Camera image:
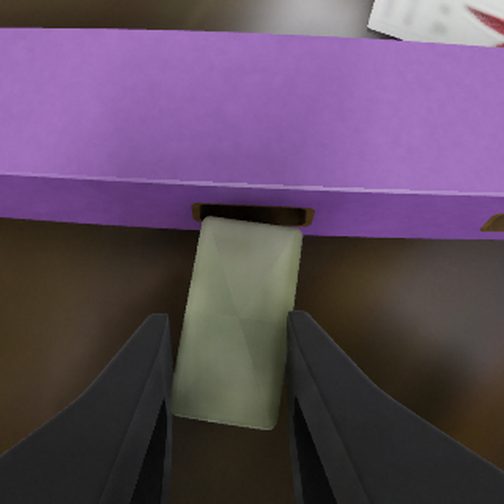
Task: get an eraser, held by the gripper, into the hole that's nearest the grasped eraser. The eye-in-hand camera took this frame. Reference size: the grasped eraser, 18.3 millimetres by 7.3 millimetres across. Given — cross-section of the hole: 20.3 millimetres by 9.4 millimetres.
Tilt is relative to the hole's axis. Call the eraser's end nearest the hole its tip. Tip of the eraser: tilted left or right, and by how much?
Right by 6°
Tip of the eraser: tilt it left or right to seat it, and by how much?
Left by 6°
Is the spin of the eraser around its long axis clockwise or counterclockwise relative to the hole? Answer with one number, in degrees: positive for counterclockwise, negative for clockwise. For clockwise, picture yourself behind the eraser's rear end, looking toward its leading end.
0
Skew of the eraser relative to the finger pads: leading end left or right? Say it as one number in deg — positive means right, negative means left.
+10
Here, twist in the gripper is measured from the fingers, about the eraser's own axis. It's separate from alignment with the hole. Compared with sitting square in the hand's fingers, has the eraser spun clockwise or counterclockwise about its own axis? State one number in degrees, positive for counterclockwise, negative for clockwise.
+1
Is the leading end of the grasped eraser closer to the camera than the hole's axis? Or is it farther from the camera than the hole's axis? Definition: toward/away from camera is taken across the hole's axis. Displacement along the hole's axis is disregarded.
Closer
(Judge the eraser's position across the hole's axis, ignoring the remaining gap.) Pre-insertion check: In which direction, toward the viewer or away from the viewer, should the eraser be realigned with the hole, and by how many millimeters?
Away from the viewer, 2.3 mm
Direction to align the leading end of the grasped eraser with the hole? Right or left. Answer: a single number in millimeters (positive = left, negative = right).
+0.2
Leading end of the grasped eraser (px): [253, 226]
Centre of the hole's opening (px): [252, 215]
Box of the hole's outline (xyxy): [197, 203, 308, 225]
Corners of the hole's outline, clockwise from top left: [197, 203], [308, 208], [304, 225], [200, 221]
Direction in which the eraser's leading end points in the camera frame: [0.17, -0.87, 0.46]
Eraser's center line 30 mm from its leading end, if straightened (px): [244, 390]
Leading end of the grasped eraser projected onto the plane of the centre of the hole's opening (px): [253, 211]
